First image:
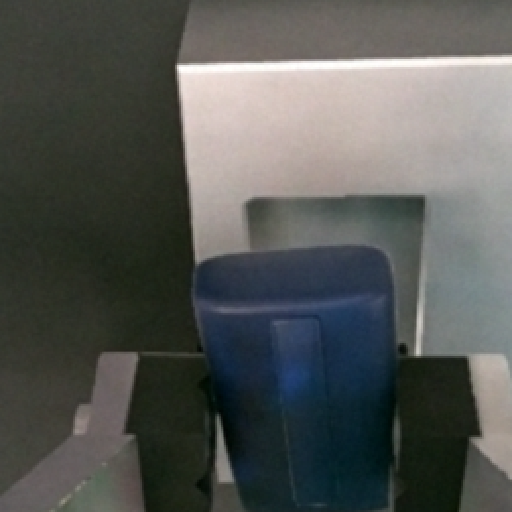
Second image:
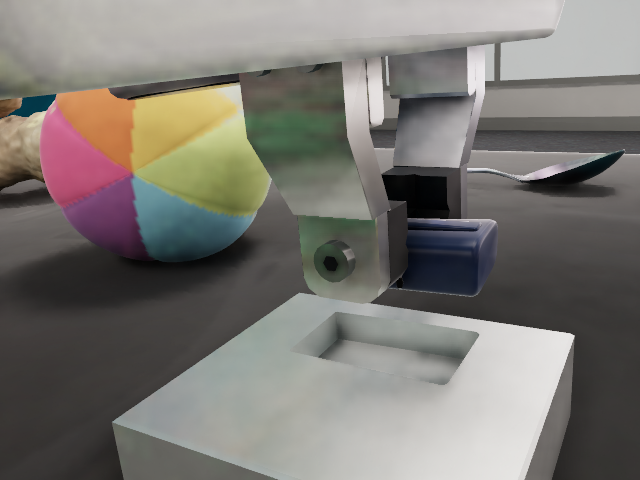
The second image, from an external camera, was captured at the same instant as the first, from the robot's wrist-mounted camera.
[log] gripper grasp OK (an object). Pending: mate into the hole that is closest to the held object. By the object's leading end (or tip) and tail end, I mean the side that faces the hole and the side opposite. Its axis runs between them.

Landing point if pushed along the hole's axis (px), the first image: [305, 286]
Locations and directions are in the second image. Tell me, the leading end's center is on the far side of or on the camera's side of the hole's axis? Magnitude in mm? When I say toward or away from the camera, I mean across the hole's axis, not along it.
Far side, 2.4 mm
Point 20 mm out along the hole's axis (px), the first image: [338, 399]
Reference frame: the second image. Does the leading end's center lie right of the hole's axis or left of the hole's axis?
Right
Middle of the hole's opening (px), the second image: [384, 342]
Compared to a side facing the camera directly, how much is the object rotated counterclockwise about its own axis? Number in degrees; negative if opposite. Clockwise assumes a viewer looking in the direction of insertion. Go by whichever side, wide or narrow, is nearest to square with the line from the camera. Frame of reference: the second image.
-19
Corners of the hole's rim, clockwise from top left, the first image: [240, 197], [432, 194], [420, 406], [254, 407]
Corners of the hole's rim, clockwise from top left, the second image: [286, 352], [338, 309], [481, 332], [446, 386]
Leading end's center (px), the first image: [304, 356]
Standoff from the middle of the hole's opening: 16.1 mm
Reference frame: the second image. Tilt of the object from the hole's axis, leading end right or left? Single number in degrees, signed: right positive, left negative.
0
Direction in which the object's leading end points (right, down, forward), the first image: [0.05, -0.61, 0.79]
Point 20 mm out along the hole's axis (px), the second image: [380, 264]
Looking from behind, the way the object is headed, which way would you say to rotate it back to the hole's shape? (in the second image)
Clockwise.
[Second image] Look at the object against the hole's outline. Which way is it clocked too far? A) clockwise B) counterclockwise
B
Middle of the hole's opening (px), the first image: [336, 309]
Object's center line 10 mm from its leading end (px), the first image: [303, 406]
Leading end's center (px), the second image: [406, 275]
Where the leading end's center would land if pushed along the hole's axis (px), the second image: [408, 337]
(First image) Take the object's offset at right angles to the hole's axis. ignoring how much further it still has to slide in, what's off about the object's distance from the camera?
it's too close
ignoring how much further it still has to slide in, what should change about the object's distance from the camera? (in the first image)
make it farther
